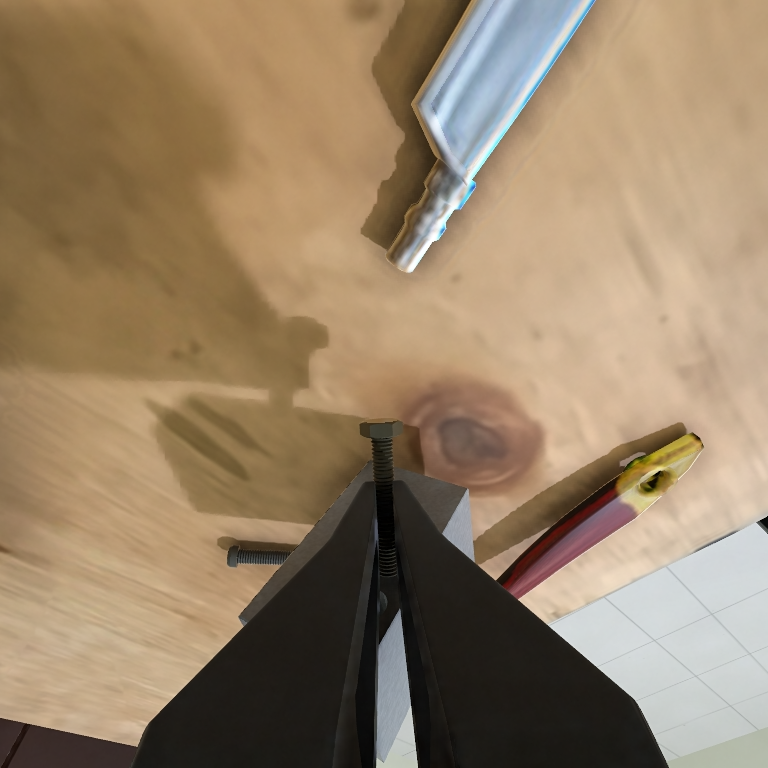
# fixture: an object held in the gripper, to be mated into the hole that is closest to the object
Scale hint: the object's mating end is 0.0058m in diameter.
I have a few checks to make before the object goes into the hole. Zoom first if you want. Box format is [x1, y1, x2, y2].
[280, 450, 480, 650]
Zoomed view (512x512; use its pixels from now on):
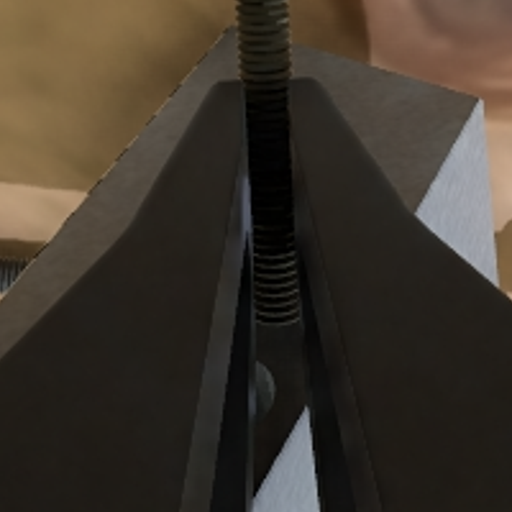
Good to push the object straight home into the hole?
No. Tilt the object's tail end 12° left and 27° closer to the camera, pivoting on its leading end. Shift the object 6.2 mm left and 5.4 mm closer to the camera. Then guide it straight in.
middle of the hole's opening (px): [236, 394]
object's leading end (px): [277, 314]
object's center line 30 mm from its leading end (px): [263, 30]
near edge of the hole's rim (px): [245, 430]
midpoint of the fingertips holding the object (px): [268, 125]
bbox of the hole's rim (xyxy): [198, 357, 274, 432]
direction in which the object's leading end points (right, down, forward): [0.05, 1.00, 0.04]
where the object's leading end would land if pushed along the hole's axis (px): [280, 329]
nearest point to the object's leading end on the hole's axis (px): [231, 379]
